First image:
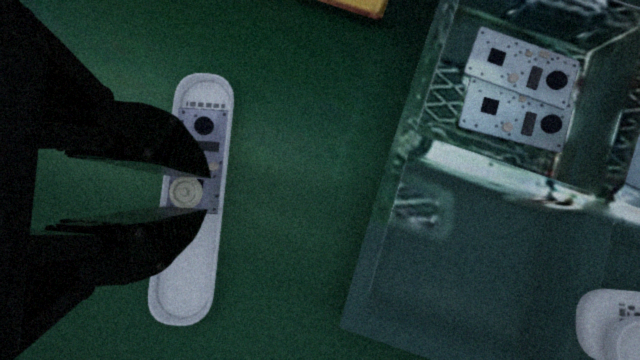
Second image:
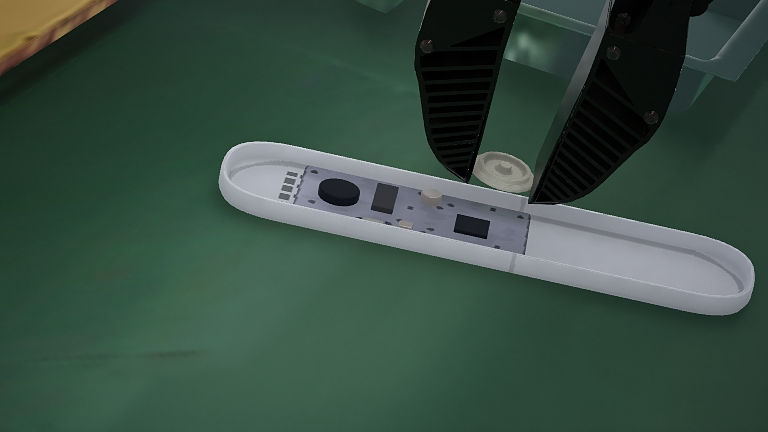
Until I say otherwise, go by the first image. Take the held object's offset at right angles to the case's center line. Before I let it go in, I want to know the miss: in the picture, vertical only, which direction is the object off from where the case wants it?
Down
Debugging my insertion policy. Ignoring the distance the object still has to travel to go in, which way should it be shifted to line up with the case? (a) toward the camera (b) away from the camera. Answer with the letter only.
b
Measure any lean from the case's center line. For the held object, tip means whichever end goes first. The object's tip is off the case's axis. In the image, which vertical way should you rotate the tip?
Down
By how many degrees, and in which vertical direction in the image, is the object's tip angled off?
6° up
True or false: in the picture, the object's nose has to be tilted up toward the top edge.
False
